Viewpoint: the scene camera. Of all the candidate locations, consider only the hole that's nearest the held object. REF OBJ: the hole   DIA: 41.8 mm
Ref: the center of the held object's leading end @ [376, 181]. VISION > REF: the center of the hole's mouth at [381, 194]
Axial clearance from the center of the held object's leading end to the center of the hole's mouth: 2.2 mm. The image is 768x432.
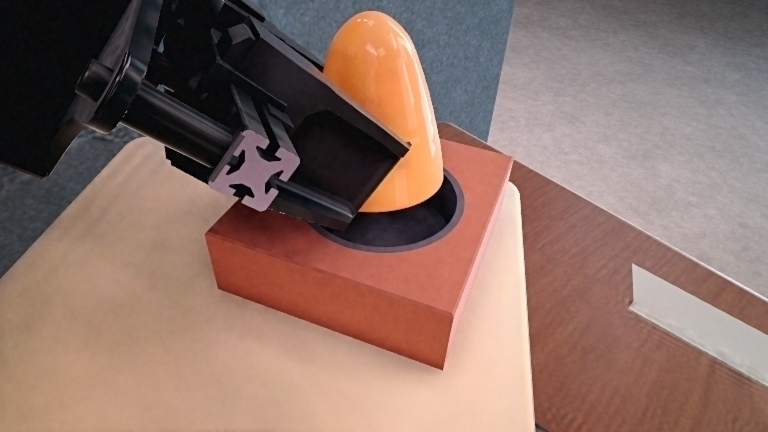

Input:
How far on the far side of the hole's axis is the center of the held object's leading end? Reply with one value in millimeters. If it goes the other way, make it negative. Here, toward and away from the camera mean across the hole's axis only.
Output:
+2.6
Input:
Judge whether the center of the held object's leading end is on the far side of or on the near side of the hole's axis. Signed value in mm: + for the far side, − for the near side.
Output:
+2.6
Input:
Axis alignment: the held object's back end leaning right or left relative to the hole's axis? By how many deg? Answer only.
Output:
4 degrees left
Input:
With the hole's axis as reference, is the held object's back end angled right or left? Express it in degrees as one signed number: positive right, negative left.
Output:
-4
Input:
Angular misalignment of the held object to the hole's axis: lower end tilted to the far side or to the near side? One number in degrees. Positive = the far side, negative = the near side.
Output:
-8
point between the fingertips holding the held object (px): [362, 158]
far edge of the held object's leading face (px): [378, 152]
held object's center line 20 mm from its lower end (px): [373, 113]
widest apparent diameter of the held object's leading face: 130 px
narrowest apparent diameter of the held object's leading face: 65 px
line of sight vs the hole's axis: 51 degrees
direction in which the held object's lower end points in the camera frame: [0.02, 0.84, 0.55]
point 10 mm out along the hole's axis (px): [383, 164]
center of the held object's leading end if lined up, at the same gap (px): [382, 187]
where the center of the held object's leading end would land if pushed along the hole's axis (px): [376, 187]
